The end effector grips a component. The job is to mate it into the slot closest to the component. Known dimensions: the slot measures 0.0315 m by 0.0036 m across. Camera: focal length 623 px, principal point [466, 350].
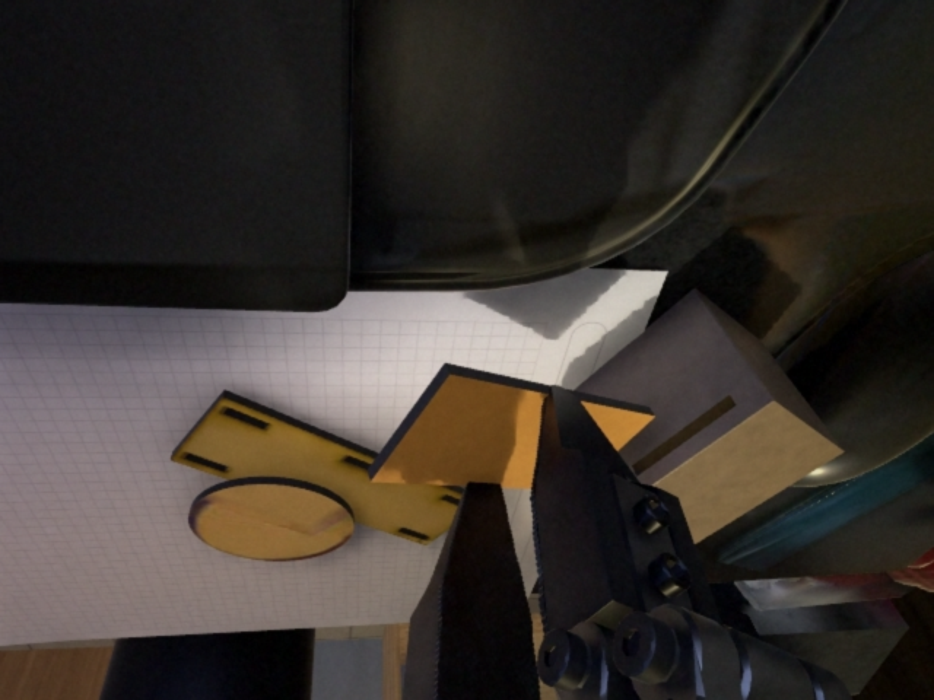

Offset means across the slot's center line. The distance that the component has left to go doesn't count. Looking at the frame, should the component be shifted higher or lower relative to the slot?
Higher
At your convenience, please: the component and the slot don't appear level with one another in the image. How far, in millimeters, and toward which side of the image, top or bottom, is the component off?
Toward the bottom, 11 mm
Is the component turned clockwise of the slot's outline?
No.
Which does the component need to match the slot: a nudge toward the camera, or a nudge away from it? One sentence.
It needs a nudge toward the camera.
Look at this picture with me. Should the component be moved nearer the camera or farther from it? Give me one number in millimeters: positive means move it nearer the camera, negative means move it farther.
+7 mm
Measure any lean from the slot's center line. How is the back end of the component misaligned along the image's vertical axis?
Tilted down
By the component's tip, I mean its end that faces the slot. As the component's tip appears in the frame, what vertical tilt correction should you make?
Tip tilted down
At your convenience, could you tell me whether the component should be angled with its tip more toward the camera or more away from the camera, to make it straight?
Toward
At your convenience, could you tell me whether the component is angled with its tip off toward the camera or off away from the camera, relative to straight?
Away
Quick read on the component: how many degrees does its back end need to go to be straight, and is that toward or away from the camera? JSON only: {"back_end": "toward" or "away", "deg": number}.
{"back_end": "away", "deg": 7}
